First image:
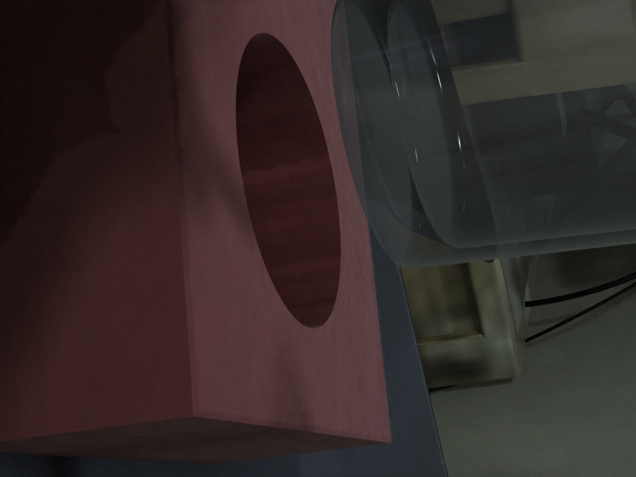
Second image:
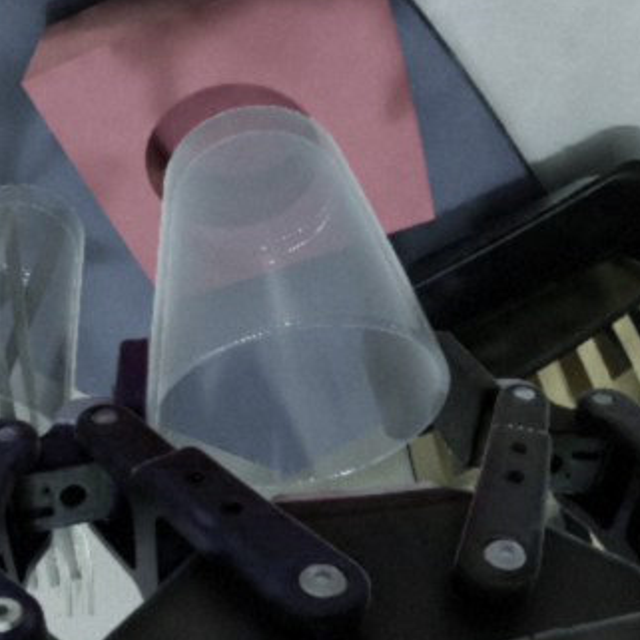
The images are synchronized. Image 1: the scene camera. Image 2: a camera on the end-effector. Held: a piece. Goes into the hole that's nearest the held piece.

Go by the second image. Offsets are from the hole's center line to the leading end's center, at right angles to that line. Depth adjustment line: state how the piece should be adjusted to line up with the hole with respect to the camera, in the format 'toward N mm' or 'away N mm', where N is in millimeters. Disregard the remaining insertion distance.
away 4.7 mm

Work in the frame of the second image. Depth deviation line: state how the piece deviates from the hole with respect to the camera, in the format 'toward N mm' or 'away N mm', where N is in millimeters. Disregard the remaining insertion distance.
toward 4.7 mm

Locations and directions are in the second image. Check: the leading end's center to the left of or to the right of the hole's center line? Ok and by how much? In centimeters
right, 0.64 cm

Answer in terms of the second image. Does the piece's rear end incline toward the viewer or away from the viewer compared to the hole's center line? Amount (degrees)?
toward, 0.5 degrees
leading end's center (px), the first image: x=375, y=129
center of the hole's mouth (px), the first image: x=293, y=180
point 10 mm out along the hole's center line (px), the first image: x=335, y=172
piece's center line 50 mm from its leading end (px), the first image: x=601, y=80
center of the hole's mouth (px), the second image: x=233, y=161
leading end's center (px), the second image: x=254, y=182
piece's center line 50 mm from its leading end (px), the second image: x=275, y=282
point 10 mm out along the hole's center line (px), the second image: x=236, y=176
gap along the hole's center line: 2.12 cm
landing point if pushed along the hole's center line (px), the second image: x=248, y=148
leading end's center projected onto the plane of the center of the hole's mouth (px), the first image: x=286, y=146
